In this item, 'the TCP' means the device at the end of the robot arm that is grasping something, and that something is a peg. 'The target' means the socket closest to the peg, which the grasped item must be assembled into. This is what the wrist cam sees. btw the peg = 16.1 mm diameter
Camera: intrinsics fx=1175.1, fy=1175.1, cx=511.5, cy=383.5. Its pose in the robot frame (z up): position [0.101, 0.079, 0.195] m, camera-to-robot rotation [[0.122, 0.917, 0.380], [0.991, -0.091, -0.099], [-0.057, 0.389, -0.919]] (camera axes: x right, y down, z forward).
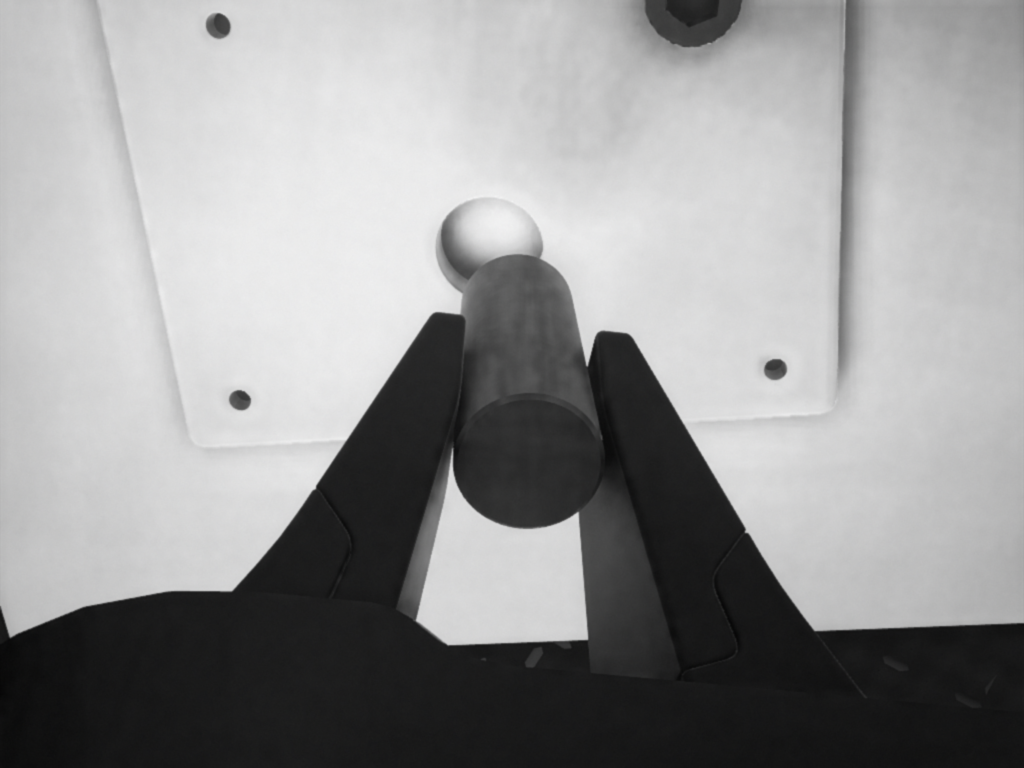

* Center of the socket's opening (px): [489, 249]
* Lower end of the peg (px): [516, 307]
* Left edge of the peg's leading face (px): [461, 296]
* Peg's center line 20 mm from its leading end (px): [520, 359]
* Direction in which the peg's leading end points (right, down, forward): [-0.02, -0.40, 0.92]
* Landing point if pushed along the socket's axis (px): [524, 262]
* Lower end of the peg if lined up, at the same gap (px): [478, 292]
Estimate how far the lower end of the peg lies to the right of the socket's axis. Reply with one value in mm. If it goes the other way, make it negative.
+5.9
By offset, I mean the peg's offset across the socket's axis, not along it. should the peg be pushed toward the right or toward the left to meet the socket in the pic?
toward the left
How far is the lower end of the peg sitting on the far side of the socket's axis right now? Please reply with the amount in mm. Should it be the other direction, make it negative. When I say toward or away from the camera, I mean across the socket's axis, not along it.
+1.0
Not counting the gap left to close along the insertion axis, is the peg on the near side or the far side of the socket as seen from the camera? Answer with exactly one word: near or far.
far
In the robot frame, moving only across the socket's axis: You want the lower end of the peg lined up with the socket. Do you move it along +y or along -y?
-y
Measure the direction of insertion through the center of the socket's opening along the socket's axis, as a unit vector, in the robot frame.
[0.00, 0.00, -1.00]
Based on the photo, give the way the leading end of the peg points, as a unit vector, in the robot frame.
[-0.02, -0.08, -1.00]
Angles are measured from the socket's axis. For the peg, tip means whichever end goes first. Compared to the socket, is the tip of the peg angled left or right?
Left.
